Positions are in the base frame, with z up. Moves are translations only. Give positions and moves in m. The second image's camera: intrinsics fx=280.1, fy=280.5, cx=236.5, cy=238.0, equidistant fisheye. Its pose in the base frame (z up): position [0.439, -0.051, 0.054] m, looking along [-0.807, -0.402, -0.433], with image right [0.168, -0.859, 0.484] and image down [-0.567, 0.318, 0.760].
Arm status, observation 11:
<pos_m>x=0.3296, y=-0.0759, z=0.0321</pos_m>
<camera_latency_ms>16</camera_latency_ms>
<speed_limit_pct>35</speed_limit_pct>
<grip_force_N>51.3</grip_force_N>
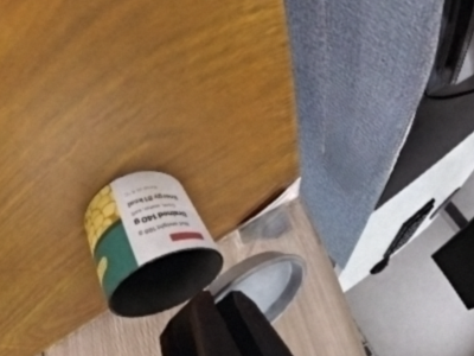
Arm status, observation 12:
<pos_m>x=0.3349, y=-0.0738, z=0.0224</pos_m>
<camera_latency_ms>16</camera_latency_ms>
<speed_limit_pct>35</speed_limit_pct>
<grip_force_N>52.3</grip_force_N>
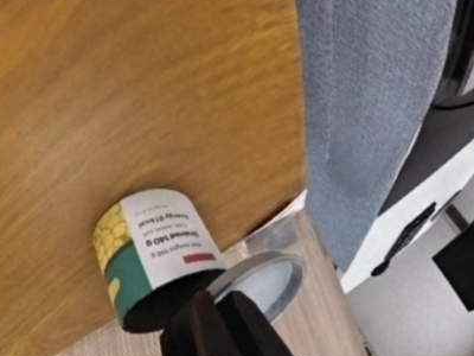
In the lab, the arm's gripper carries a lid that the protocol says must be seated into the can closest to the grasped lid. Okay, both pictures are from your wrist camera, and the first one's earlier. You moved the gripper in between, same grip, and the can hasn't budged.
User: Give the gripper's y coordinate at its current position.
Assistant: -0.0738

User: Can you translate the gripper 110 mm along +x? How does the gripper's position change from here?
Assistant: x=0.1100, y=0.0000, z=0.0000

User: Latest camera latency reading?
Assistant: 16 ms

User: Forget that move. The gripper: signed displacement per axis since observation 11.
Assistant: x=0.0053, y=0.0021, z=-0.0097
